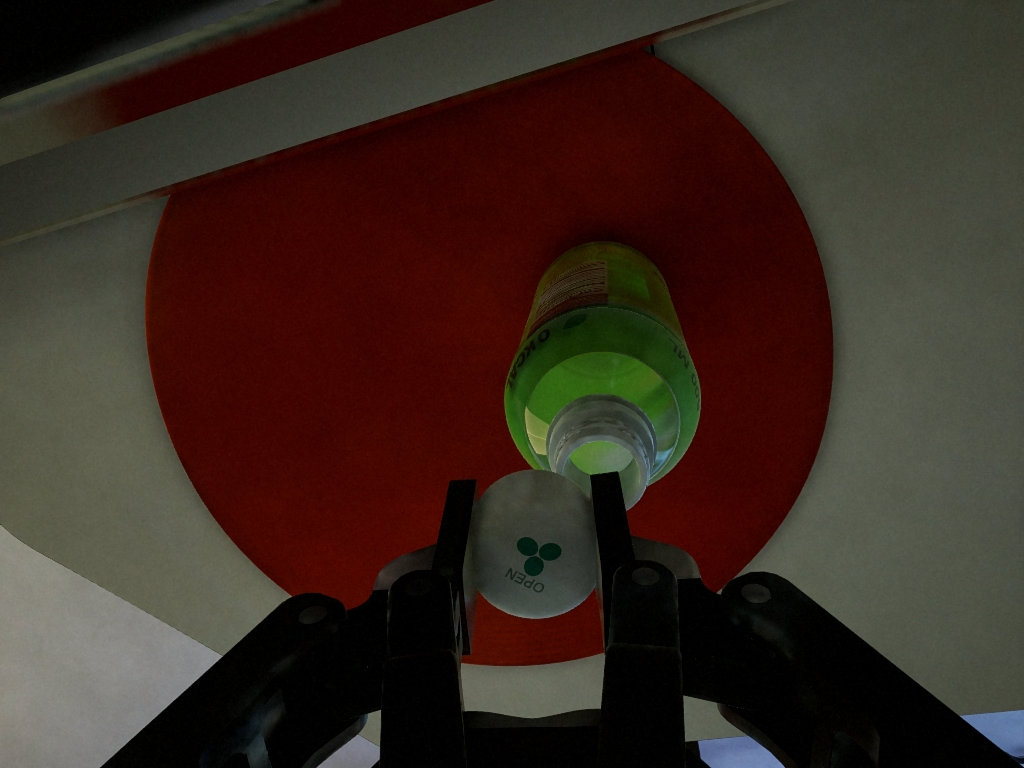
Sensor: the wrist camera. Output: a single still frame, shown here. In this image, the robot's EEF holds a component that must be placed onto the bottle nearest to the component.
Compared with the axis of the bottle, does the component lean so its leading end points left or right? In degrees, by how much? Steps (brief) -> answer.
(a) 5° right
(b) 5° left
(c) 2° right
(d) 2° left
Leading end at (534, 524)
10 mm back along its center line: (535, 546)
If it were straight, that would be at (531, 546)
The difference has a component of 3.7 px right
At about 4.41 px/mm, that's 3.7 / 4.41 = 0.8 mm
Its tail end leans asin(0.8 / 10) = 5° that way, so its leading end points left
=> b

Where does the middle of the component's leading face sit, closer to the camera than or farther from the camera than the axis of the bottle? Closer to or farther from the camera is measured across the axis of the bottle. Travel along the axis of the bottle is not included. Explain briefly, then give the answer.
Leading end at (534, 524), bottle at (601, 476)
Gap along the axis ≈ 27.8 mm
Pushed straight on, it lands at (543, 474)
Its miss has a component of 3.1 px farther from the camera
Scale that way ≈ 3.35 px/mm
Offset = 3.1 / 3.35 = 0.9 mm
=> Farther

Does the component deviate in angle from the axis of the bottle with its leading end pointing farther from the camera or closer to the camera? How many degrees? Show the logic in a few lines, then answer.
Leading end at (534, 524)
10 mm back along its center line: (535, 546)
If it were straight, that would be at (531, 546)
The difference has a component of 0.8 px closer to the camera
At about 3.86 px/mm, that's 0.8 / 3.86 = 0.2 mm
Its tail end leans asin(0.2 / 10) = 1° that way, so its leading end points farther from the camera
=> Farther, 1°
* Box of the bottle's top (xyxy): [555, 434, 646, 517]
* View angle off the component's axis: 28°
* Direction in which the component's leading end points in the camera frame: [0.02, -0.31, 0.95]
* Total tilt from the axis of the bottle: 5°
